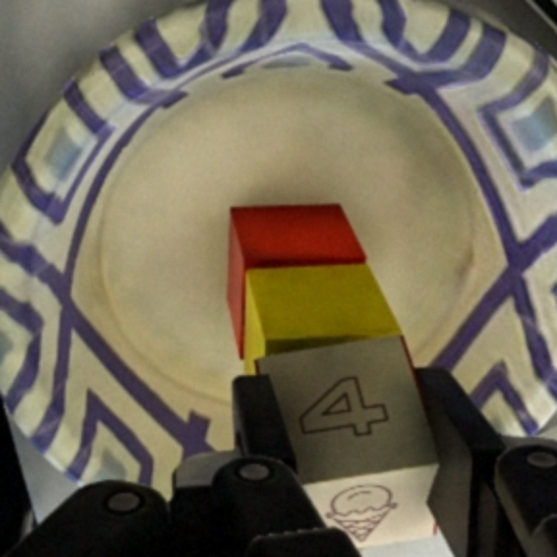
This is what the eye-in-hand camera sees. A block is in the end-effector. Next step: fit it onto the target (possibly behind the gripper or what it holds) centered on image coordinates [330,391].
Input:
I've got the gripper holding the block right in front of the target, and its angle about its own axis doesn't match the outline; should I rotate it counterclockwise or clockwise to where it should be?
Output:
Rotate it 9° clockwise.

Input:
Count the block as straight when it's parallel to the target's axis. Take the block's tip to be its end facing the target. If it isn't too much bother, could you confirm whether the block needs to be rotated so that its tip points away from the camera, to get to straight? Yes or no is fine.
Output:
Yes

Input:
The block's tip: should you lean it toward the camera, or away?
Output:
away

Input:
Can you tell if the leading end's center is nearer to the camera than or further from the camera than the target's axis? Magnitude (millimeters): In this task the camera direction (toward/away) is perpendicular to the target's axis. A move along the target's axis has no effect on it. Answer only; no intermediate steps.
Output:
nearer, 6.2 mm

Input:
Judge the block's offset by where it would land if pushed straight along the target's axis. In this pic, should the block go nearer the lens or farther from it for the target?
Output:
Farther

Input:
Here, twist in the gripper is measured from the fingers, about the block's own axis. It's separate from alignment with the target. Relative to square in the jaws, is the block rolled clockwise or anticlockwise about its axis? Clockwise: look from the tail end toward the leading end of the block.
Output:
anticlockwise

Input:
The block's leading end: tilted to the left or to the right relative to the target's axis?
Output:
right

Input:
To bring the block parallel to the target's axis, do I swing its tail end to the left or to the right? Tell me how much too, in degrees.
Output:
right, 5°
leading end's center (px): (330, 386)
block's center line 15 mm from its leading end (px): (344, 449)
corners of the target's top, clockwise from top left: (264, 340), (404, 331), (390, 439), (261, 448)
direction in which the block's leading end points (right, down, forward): [-0.10, -0.73, 0.68]
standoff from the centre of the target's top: 5.6 mm
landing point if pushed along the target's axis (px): (324, 369)
